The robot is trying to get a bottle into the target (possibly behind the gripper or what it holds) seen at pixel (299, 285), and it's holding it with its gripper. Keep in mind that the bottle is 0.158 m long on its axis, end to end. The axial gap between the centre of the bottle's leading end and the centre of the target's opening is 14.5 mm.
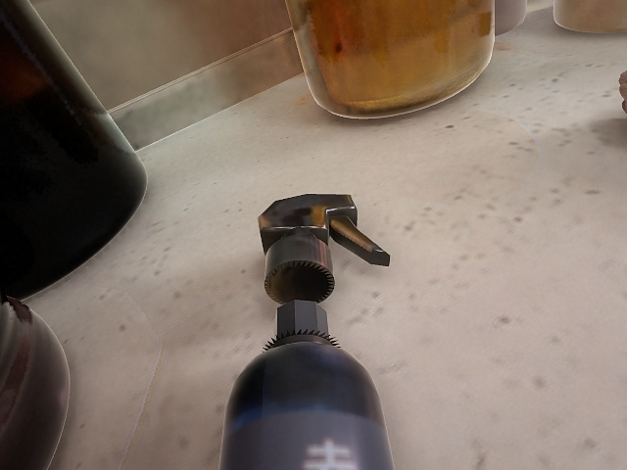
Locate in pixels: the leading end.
[300, 316]
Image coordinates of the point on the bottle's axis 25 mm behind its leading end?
[302, 375]
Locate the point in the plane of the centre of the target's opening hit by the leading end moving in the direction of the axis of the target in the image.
[299, 288]
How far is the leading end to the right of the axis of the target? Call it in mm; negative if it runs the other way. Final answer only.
-0.1
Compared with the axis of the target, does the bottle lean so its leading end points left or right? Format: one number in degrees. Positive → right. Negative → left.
-1
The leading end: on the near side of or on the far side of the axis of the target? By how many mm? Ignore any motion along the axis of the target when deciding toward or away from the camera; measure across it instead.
1.6 mm to the far side
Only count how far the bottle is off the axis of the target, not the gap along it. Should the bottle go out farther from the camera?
No
